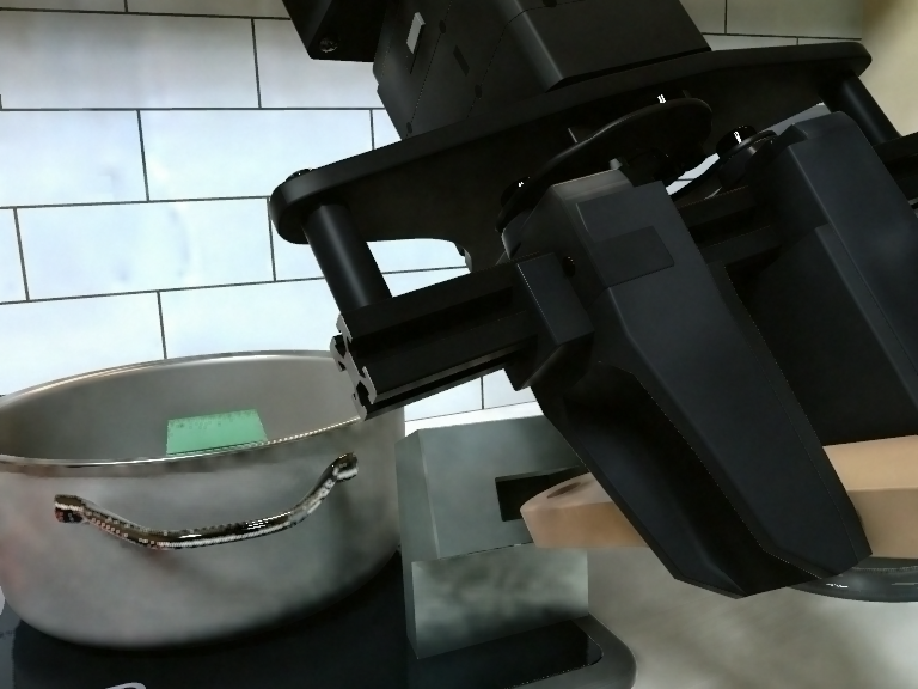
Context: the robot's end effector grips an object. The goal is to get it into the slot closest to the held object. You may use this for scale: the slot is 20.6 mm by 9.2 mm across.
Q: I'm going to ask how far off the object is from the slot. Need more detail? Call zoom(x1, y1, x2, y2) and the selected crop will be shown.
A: zoom(440, 380, 660, 600)
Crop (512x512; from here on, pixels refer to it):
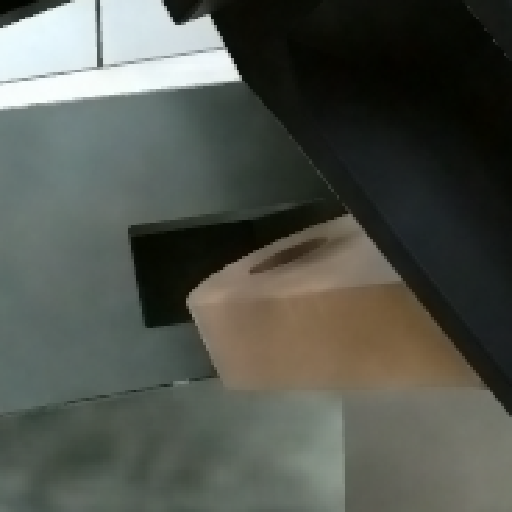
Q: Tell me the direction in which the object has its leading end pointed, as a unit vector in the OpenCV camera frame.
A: [-0.34, 0.20, 0.92]
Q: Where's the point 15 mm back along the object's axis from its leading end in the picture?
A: [338, 296]
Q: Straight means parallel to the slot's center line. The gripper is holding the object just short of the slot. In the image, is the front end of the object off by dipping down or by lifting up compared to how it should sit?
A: up
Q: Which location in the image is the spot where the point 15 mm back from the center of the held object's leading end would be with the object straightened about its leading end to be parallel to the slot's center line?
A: [335, 283]
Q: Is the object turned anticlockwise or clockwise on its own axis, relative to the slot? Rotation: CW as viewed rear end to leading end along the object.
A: anticlockwise
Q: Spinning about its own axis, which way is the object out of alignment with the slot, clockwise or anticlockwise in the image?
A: It's out anticlockwise.
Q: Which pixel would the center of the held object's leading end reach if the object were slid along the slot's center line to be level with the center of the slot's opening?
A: [241, 302]
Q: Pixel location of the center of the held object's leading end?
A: [257, 299]
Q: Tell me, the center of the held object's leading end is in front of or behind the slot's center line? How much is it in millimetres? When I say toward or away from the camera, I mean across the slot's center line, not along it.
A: 0.6 mm in front
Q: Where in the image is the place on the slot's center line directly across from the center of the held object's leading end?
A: [253, 257]
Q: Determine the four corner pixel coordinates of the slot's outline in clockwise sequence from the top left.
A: [127, 226], [325, 197], [345, 295], [144, 329]
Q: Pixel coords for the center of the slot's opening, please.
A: [237, 261]
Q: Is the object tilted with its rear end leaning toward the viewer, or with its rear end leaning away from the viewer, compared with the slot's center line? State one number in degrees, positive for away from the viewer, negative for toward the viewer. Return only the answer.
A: 0
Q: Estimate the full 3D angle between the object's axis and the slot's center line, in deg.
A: 4
